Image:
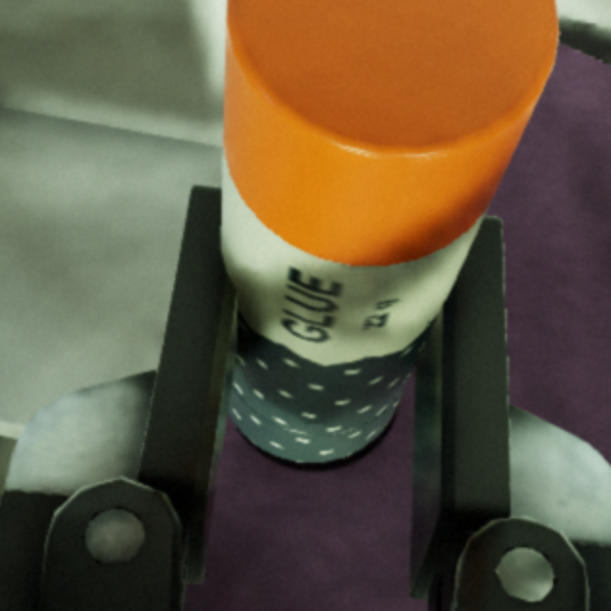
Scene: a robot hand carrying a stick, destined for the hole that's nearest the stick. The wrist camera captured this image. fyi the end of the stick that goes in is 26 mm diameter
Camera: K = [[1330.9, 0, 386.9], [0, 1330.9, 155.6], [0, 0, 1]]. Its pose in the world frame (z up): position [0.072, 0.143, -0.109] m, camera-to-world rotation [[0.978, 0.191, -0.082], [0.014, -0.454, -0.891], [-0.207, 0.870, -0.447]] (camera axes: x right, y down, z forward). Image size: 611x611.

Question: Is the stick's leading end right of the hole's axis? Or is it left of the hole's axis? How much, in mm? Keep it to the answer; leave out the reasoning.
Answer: Left, 0.6 mm
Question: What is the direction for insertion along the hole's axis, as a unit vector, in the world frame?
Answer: [-0.08, -1.00, 0.00]
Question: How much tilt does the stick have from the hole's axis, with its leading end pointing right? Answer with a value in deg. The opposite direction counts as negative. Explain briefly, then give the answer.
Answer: Leading end at [311, 372]
50 mm back along its center line: [337, 230]
If it were straight, that would be at [332, 235]
The difference has a component of 4.4 px right
At about 9.38 px/mm, that's 4.4 / 9.38 = 0.5 mm
Its back end leans asin(0.5 / 50) = 1° that way, so its leading end points left
=> -1
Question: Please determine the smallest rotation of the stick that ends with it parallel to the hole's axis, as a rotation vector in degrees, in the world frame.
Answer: [1, 0, 0]
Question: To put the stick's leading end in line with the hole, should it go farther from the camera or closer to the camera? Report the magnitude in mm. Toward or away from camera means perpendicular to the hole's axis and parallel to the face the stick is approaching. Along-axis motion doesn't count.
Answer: Farther, 3.7 mm
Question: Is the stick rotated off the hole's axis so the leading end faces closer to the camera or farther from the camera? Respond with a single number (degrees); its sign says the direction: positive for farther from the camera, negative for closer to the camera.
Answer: -1
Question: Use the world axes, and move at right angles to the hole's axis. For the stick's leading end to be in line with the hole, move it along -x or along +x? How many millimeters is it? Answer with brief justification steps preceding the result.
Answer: Move right ≈ 0.6 mm, along [0.99, -0.08, -0.08]
Move farther from the camera ≈ 3.7 mm, along [-0.08, 0.01, -1.00]
x: 0.6 × 0.99 + 3.7 × -0.08 = 0.3 mm
=> +x, 0.3 mm
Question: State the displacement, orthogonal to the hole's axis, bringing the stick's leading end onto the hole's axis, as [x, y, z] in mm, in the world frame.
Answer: [0.3, 0.0, -3.8]
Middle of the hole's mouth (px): [314, 382]
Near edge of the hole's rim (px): [300, 471]
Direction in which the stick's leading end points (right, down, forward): [-0.11, 0.45, 0.89]
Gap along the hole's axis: 17.3 mm
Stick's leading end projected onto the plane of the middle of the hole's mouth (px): [306, 405]
